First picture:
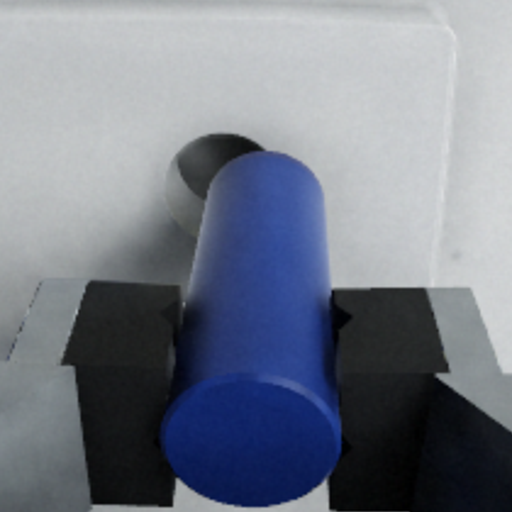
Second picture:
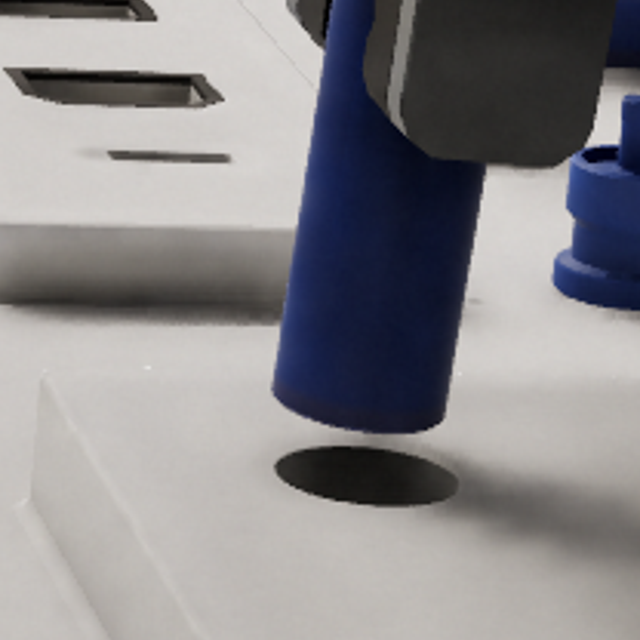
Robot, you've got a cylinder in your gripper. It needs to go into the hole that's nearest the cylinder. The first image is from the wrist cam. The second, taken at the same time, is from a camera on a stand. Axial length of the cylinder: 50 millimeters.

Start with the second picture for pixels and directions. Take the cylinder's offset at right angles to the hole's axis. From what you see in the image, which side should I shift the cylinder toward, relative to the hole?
The right

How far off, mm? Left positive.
2 mm

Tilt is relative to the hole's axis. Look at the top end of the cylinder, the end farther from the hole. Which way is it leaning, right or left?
Right

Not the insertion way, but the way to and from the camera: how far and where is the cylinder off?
6 mm too far from the camera

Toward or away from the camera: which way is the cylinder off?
Away from the camera
